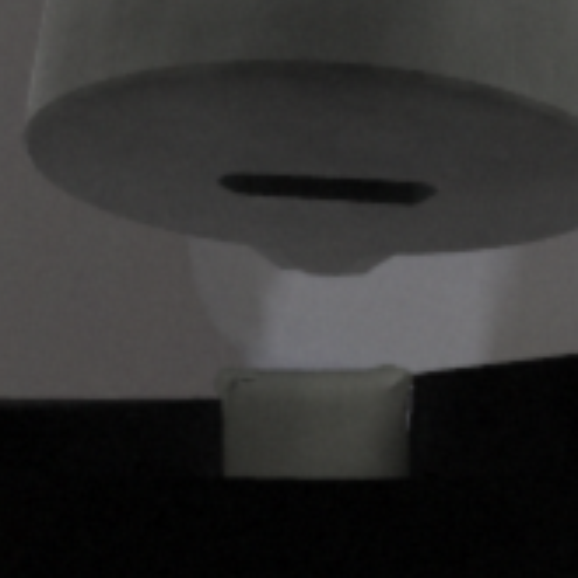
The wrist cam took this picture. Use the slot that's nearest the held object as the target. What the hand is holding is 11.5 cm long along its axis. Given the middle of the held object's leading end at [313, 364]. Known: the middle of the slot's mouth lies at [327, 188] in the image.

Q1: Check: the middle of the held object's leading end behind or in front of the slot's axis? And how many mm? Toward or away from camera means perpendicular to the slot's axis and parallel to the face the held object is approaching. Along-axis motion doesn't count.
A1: 0 mm

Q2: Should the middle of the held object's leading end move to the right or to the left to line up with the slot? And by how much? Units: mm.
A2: 0 mm

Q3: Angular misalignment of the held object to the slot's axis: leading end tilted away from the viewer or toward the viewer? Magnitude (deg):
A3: 11° toward

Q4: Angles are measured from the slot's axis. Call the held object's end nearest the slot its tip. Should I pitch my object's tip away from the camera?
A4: Yes.

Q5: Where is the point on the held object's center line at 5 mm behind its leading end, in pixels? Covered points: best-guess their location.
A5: [313, 408]

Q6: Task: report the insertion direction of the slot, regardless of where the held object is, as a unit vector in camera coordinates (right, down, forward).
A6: [0.06, -0.97, 0.24]

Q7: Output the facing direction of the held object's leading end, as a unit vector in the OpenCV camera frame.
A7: [0.00, -1.00, 0.05]

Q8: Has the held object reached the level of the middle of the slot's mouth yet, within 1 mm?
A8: no

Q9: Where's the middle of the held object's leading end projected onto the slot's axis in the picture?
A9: [316, 364]

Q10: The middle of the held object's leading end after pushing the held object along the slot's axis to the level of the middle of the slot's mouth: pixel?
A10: [324, 189]
